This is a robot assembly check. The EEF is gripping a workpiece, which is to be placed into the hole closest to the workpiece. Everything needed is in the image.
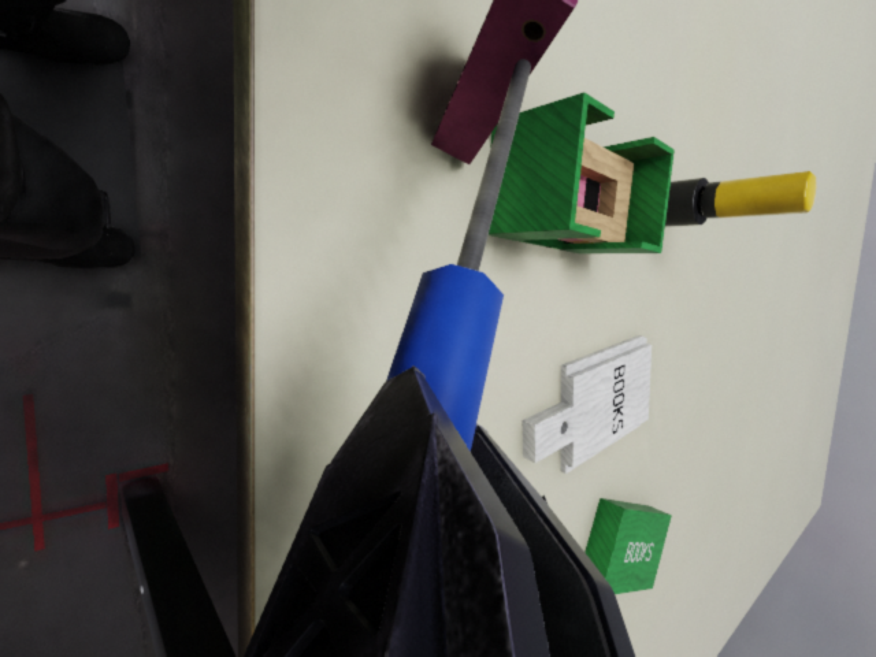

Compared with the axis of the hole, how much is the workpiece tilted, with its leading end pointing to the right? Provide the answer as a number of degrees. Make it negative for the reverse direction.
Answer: -3.8
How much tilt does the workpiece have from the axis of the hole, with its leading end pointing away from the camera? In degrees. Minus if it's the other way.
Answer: 20.4
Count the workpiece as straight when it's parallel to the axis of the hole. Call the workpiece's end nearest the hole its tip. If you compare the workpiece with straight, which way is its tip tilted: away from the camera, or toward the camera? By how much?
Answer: Away from the camera, 20.4 degrees
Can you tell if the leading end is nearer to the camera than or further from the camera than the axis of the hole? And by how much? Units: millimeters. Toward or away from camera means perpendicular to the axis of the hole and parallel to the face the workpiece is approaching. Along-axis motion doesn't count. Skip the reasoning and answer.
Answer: Further, 9.2 mm
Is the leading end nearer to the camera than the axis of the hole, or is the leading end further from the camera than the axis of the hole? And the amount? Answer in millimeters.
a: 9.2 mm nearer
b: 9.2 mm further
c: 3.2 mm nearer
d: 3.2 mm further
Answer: b
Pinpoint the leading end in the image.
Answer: (523, 64)
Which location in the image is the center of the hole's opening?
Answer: (533, 31)
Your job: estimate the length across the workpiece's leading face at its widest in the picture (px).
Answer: 16 px
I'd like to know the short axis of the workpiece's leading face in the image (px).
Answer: 15 px
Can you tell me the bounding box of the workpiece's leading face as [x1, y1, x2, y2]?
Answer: [516, 56, 531, 71]
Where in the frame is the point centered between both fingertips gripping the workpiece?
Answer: (419, 413)
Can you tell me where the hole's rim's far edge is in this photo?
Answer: (530, 39)
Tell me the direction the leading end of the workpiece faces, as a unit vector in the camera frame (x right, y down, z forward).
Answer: [0.24, -0.83, 0.49]
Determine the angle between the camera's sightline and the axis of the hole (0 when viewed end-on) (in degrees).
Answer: 45.3°
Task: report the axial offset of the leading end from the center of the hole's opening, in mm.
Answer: 1.5 mm
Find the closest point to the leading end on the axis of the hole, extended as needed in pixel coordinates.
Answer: (531, 35)
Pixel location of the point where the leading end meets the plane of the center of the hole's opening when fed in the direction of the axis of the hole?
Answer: (525, 59)
